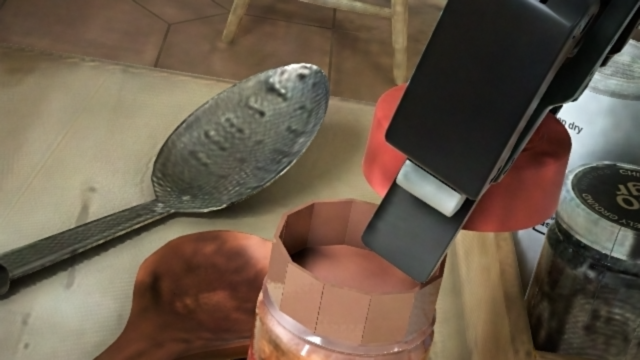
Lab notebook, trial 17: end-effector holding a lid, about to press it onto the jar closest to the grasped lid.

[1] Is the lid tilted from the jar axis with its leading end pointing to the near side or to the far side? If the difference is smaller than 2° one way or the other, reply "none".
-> none
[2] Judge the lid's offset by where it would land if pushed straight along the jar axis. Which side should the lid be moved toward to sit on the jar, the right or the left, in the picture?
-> left
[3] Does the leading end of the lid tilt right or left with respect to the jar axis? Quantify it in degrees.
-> Right, 1°
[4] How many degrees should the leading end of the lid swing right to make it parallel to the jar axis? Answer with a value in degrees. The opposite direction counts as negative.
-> -1
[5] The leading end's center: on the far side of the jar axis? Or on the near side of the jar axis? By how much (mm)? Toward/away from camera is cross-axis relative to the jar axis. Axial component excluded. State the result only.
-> Far side, 14 mm
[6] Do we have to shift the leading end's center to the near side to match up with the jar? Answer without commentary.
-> Yes
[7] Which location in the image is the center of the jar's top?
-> (361, 244)
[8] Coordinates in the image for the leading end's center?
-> (460, 181)
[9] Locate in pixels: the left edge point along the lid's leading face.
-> (362, 160)
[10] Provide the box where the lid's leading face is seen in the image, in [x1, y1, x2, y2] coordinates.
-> [361, 135, 557, 233]
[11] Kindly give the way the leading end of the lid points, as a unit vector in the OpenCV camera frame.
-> [-0.15, 0.87, 0.47]
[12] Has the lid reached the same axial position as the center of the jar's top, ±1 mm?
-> No
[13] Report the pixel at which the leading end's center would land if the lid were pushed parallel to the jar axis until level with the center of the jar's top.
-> (445, 238)
